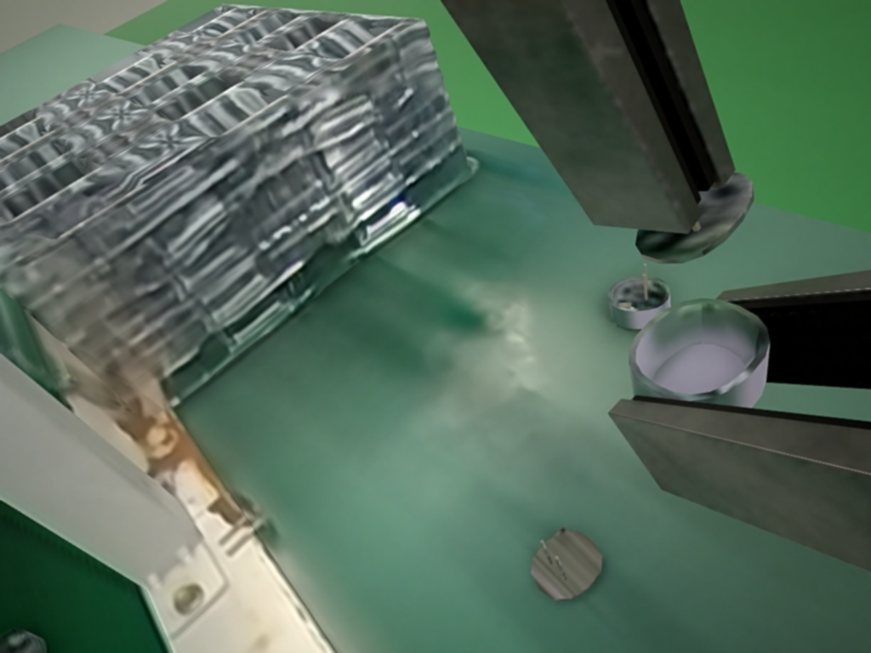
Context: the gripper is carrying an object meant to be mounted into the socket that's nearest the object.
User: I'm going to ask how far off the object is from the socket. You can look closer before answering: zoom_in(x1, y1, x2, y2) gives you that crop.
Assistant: zoom_in(520, 100, 870, 450)
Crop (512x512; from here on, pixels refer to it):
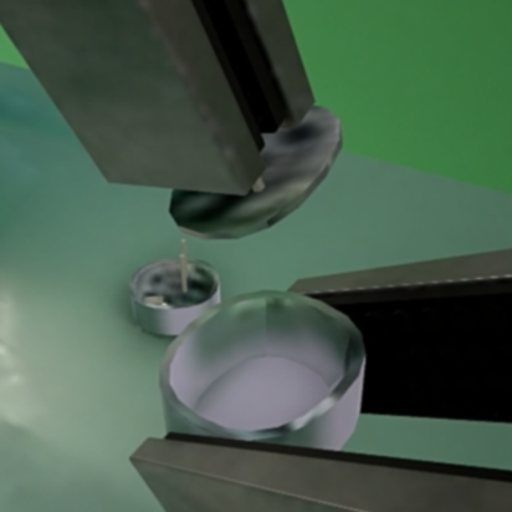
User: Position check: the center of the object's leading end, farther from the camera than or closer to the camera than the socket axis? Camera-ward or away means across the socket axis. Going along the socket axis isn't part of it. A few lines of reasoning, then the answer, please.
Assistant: Lower end at [254, 173], socket at [259, 361]
Gap along the axis ≈ 19.1 mm
Pushed straight in, it lands at [255, 277]
Its miss has a component of 83.7 px farther from the camera
Scale that way ≈ 5.13 px/mm
Offset = 83.7 / 5.13 = 16.3 mm
So: Farther
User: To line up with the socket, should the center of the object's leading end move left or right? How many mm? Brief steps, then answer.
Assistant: Lower end at [254, 173], socket at [259, 361]
Gap along the axis ≈ 19.1 mm
Pushed straight in, it lands at [255, 277]
Its miss has a component of 2.2 px left
Scale that way ≈ 7.71 px/mm
Offset = 2.2 / 7.71 = 0.3 mm
So: 0.3 mm right
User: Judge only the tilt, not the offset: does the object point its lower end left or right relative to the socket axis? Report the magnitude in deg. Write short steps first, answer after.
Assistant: Lower end at [254, 173]
10 mm back along its center line: [225, 116]
If it were straight, that would be at [253, 109]
The difference has a component of 27.5 px left
At about 8.64 px/mm, that's 27.5 / 8.64 = 3.2 mm
Its top leans asin(3.2 / 10) = 19° that way, so its lower end points right
So: 19° right
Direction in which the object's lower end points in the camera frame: [0.58, 0.63, 0.52]
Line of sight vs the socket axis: 41°
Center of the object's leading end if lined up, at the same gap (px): [257, 257]
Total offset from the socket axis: 16.3 mm
